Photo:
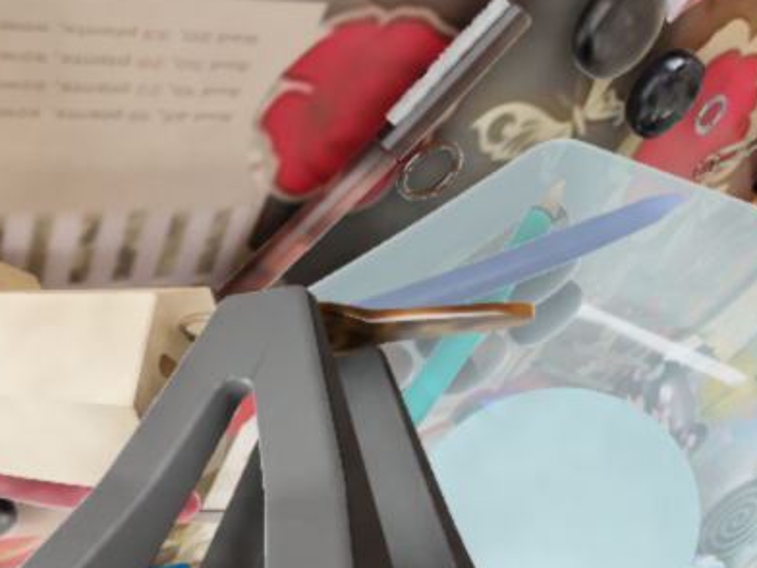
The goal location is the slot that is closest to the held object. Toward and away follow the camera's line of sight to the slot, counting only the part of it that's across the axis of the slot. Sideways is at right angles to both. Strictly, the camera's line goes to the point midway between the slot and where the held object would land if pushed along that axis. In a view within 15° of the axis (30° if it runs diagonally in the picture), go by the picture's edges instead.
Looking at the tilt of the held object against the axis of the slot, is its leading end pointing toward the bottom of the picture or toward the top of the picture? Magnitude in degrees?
0°
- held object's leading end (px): (183,334)
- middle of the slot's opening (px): (191,386)
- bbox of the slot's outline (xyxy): [158, 354, 220, 414]
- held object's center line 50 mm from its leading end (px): (498,316)
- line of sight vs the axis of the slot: 62°

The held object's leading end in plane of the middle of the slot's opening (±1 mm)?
yes
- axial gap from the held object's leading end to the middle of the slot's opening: 0.3 mm
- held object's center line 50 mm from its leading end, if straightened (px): (498,317)
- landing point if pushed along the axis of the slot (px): (181,334)
